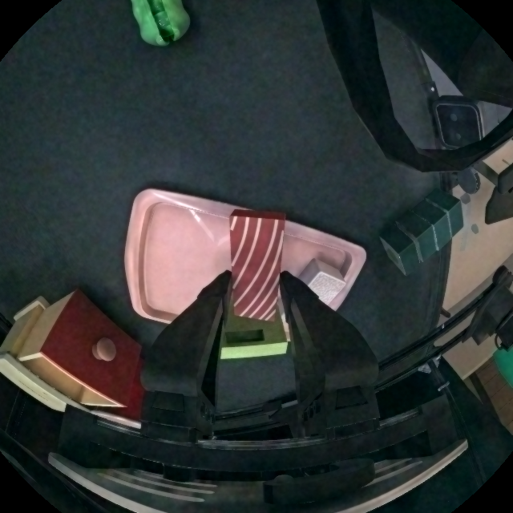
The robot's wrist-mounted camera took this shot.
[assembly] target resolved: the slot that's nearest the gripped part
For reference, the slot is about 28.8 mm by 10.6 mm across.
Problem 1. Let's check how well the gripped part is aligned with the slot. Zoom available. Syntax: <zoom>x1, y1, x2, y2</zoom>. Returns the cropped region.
<zoom>180, 190, 390, 400</zoom>
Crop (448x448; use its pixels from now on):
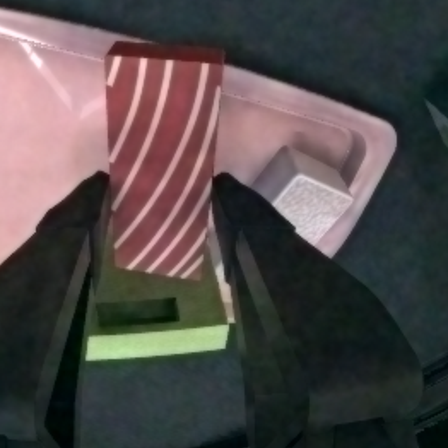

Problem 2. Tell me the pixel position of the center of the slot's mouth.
[137, 312]

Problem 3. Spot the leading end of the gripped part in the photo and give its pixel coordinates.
[159, 264]

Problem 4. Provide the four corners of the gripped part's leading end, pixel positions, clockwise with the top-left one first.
[121, 248], [203, 259], [200, 281], [115, 268]

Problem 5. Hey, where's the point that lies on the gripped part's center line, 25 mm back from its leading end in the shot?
[161, 206]

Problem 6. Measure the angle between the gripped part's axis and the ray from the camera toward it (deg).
41.4

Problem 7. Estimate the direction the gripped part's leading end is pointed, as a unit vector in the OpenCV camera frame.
[-0.02, 0.83, 0.56]

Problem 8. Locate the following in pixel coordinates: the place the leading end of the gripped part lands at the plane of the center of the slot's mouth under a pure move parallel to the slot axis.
[160, 302]

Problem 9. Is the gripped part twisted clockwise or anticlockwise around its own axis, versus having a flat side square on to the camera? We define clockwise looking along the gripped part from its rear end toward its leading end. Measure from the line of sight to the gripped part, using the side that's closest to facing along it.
Clockwise

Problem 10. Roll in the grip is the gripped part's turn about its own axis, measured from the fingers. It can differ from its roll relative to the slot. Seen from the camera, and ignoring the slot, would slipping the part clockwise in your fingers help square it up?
No

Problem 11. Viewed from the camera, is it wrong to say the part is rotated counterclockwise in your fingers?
Yes

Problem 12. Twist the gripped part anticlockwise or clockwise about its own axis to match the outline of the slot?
Anticlockwise

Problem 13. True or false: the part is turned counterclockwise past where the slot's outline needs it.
False

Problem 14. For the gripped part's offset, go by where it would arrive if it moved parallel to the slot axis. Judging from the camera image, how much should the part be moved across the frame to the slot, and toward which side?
8.2 mm toward the left

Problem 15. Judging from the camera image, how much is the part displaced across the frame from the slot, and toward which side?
8.2 mm toward the right

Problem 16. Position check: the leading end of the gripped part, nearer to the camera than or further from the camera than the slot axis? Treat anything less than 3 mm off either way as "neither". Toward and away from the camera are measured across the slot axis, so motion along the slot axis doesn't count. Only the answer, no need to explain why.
Further

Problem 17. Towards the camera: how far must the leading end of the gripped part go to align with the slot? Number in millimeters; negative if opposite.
4.1

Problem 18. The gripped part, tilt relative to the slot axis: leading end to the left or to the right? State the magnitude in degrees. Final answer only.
1.3° left
